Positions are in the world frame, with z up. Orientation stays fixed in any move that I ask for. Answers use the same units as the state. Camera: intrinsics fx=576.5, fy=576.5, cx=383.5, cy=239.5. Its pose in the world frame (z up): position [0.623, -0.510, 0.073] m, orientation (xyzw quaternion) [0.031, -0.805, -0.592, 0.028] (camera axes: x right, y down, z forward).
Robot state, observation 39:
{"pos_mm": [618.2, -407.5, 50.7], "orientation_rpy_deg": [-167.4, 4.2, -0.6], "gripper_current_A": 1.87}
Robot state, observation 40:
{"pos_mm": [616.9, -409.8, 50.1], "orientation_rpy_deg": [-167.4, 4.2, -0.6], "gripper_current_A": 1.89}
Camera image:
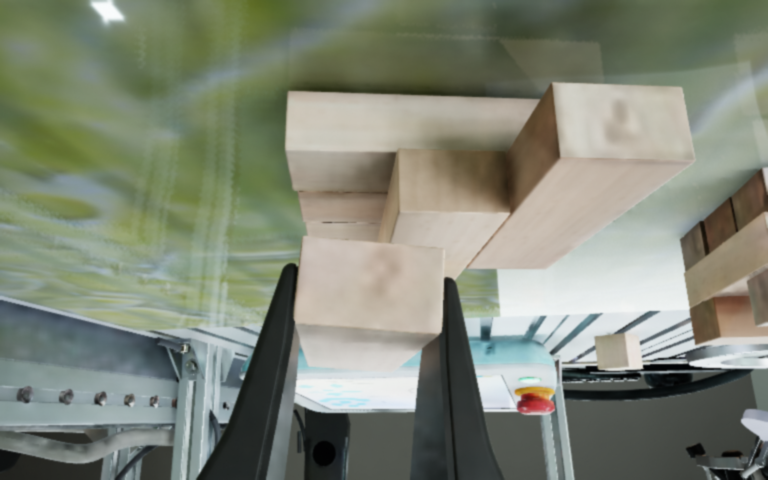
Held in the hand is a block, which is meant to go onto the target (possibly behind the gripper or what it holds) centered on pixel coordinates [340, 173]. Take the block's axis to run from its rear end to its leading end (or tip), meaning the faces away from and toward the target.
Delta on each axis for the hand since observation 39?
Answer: [-1.3, -2.3, -0.6]
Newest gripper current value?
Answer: 1.89 A
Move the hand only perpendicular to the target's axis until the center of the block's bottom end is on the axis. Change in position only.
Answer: [5.2, -1.7, 0.0]
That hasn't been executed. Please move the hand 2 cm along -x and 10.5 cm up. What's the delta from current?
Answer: [-20.0, 0.0, 105.0]
